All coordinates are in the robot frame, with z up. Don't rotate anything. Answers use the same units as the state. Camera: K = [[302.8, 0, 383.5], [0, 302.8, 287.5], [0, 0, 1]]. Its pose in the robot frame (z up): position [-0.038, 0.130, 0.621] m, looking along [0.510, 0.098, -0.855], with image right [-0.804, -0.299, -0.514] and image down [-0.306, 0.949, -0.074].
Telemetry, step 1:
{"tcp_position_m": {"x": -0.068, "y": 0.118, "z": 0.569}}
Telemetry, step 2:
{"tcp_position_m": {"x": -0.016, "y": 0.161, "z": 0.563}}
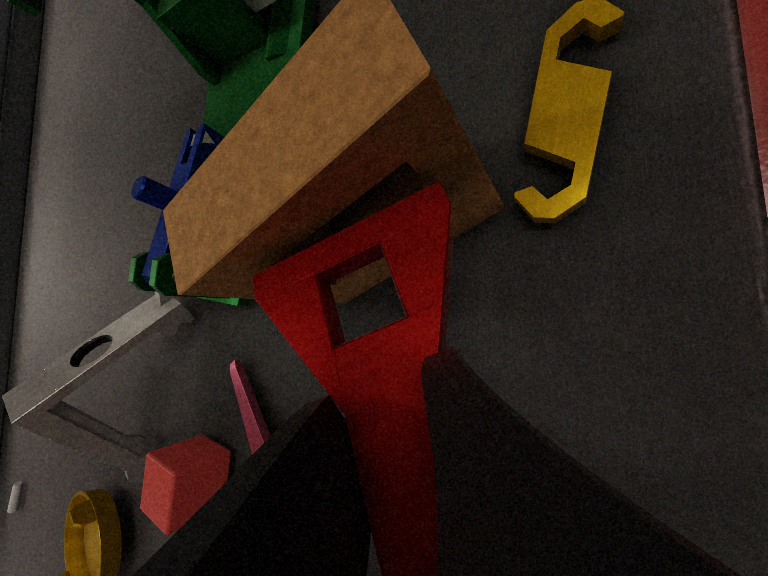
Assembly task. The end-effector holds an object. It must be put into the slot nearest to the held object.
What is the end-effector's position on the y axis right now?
0.161

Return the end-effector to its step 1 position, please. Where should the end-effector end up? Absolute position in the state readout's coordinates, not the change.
{"x": -0.068, "y": 0.118, "z": 0.569}

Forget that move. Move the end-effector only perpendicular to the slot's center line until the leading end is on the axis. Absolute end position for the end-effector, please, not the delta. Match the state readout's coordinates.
{"x": -0.013, "y": 0.164, "z": 0.560}
